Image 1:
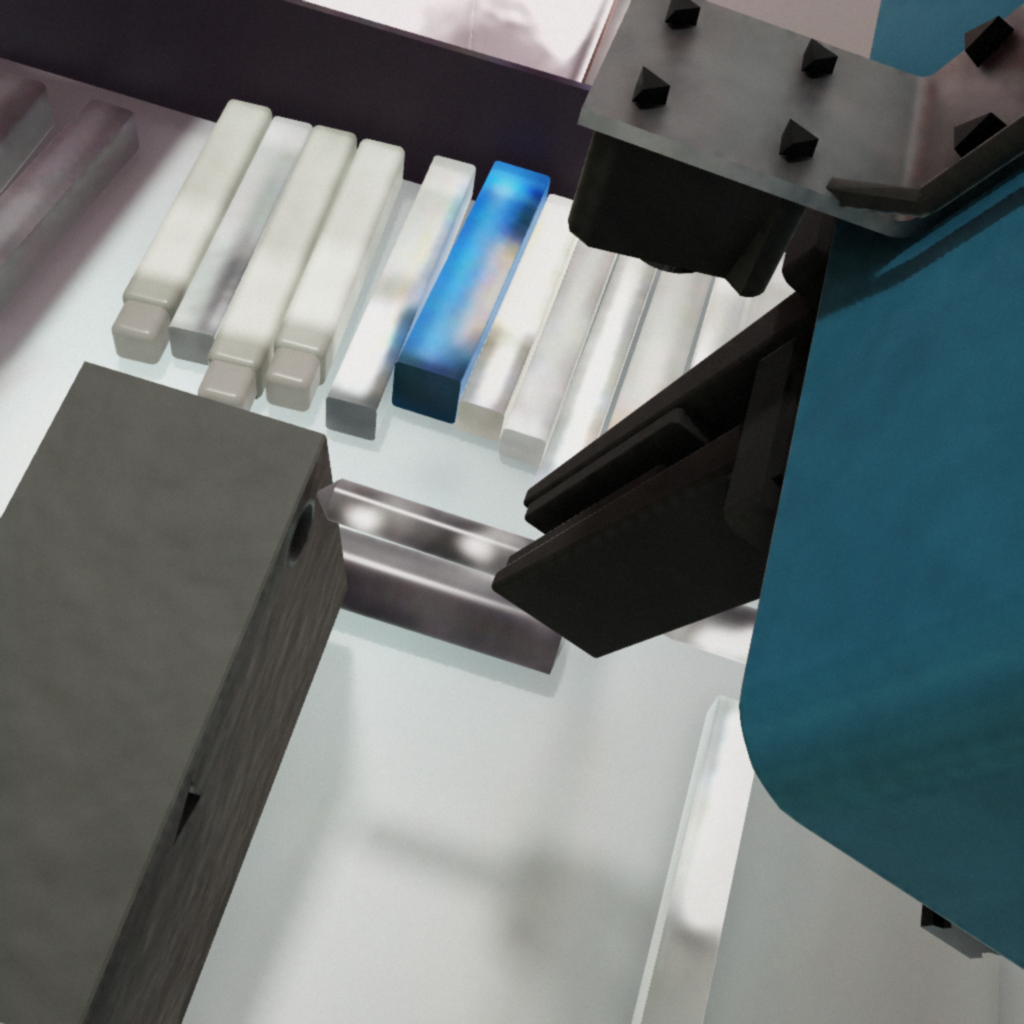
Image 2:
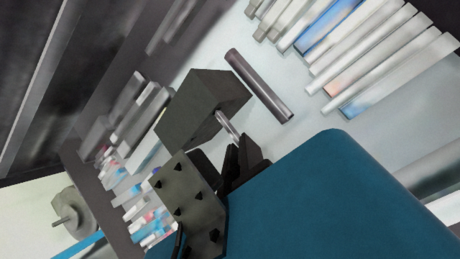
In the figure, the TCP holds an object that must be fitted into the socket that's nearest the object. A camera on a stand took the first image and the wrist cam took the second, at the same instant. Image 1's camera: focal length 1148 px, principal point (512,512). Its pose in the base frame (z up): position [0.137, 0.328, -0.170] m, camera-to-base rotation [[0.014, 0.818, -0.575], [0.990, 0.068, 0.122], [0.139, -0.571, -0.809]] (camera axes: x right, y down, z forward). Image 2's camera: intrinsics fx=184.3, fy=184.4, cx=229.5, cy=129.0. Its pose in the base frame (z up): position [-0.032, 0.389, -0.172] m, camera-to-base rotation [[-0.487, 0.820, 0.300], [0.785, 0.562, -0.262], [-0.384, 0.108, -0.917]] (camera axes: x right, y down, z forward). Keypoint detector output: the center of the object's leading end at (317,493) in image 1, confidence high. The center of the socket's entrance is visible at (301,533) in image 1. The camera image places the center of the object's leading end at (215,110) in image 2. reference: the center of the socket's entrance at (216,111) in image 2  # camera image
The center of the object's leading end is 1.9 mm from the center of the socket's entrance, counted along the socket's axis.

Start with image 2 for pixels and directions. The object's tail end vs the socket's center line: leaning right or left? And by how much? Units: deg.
Left, 1 degree
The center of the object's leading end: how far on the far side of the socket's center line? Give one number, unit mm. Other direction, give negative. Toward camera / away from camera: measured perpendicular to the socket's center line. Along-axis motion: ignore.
-10
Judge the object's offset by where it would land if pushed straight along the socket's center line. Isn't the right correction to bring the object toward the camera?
No
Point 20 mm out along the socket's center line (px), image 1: (404,565)
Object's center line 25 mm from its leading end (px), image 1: (449,536)
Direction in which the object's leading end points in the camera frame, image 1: [-0.95, -0.31, 0.06]
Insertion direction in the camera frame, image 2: [-0.62, -0.77, 0.17]
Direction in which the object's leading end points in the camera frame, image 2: [-0.60, -0.78, 0.16]
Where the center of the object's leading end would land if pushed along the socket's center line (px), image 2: (214,109)
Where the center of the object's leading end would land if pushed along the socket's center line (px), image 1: (307,490)
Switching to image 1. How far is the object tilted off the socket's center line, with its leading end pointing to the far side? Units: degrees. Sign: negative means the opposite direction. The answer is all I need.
1
